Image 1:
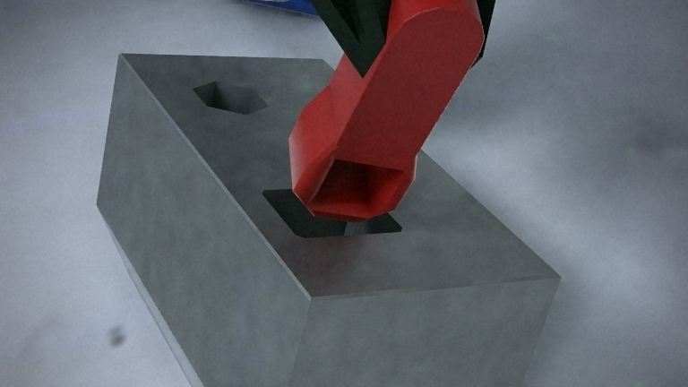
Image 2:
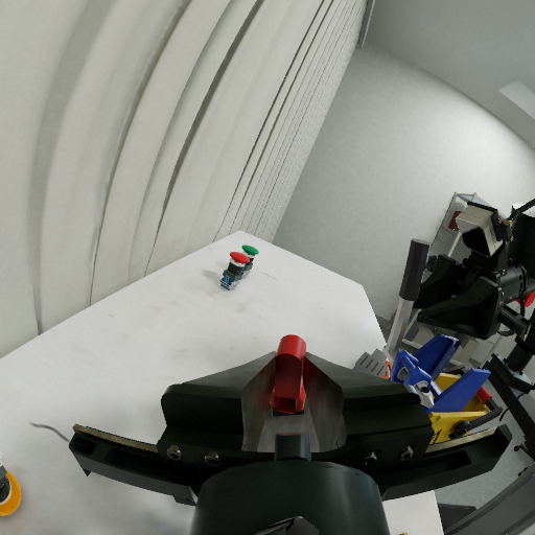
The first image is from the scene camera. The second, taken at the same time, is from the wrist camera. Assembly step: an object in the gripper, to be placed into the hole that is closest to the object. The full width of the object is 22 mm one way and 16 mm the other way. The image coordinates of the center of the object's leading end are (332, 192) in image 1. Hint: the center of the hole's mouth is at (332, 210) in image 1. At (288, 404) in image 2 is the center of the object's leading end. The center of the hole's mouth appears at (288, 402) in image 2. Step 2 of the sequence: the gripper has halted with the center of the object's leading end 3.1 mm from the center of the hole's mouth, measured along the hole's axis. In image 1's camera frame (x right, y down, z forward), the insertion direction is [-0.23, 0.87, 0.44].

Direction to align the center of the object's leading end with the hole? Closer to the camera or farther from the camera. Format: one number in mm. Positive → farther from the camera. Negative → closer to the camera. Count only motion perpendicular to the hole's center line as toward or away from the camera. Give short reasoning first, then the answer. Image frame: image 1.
Image 1: leading end at (332, 192), hole at (332, 210)
Image 2: leading end at (288, 404), hole at (288, 402)
Let g be the gap along the axis, d the offset away from image 1's camera, and s the offset to the right in image 1
s ≈ -0.9 mm
In image 1 it looks 3.6 mm out along the axis: 0.89 g + 0.46 d = 3.6
In image 2 it looks -1.3 mm out along the axis: 0.21 g - 0.86 d + 0.46 s = -1.3
Solving: g = 3.1 mm, d = 1.8 mm
Answer: -1.8
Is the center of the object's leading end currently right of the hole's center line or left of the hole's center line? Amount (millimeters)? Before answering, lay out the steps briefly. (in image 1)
Leading end at (332, 192), hole at (332, 210)
Gap along the axis ≈ 3.1 mm
Pushed straight in, it lands at (328, 205)
Its miss has a component of 4.6 px left
Scale that way ≈ 4.88 px/mm
Offset = 4.6 / 4.88 = 0.9 mm
Answer: 0.9 mm left
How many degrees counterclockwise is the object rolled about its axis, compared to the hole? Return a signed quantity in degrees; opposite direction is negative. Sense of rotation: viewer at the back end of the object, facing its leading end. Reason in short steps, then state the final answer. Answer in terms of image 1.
Across its leading end, its midline runs from (303, 188) to (359, 197)
Matched to the hole, that would run from (305, 194) to (358, 190)
So it's rolled about 16° clockwise
Answer: -16
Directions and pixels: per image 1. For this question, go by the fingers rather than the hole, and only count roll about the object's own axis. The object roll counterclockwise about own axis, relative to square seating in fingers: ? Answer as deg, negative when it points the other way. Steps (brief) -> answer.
Across its leading end, its midline runs from (303, 188) to (359, 197)
Square in the fingers, that would run from (304, 192) to (358, 192)
So it's rolled about 11° clockwise
Answer: -11
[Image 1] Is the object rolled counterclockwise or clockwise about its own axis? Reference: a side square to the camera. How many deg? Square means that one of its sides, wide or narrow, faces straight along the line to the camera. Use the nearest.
26° counterclockwise
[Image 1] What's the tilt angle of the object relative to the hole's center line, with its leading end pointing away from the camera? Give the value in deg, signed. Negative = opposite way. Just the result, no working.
20
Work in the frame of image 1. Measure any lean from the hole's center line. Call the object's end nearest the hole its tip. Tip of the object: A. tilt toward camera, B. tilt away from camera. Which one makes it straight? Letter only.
A
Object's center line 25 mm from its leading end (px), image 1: (376, 111)
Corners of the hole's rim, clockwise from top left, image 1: (258, 190), (362, 186), (406, 231), (298, 238)
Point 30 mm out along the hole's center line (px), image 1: (366, 76)
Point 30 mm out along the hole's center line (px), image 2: (288, 392)
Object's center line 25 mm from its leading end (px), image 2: (289, 382)
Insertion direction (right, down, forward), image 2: [0.06, 0.64, 0.76]
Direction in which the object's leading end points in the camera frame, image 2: [0.02, 0.89, 0.46]
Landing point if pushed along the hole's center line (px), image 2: (288, 405)
